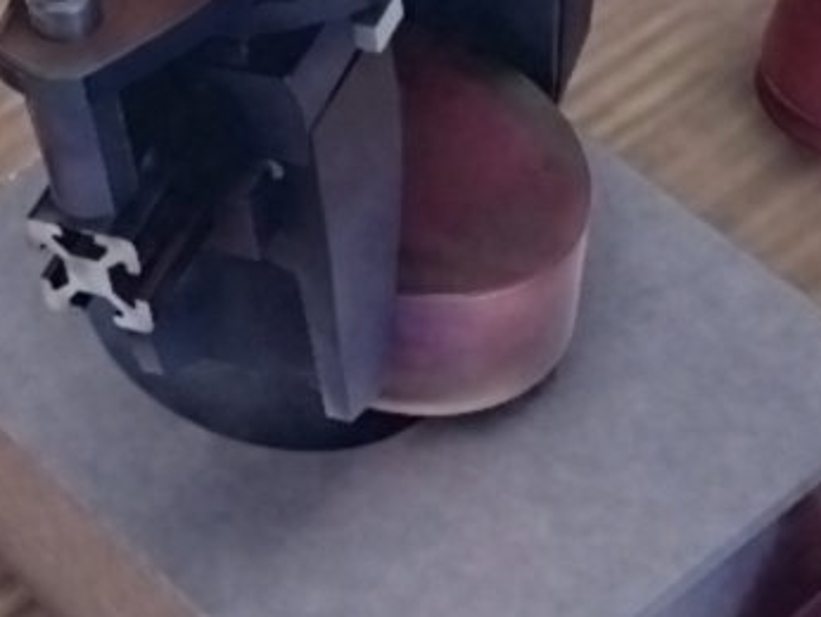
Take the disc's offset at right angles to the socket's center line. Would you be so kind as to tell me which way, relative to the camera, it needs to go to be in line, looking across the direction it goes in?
Toward the camera

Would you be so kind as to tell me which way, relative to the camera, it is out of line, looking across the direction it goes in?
Away from the camera

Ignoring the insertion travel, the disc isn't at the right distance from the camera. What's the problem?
It's too far from the camera.

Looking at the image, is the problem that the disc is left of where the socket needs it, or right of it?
It's right of it.

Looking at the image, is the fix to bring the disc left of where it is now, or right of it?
The fix is to bring it left.
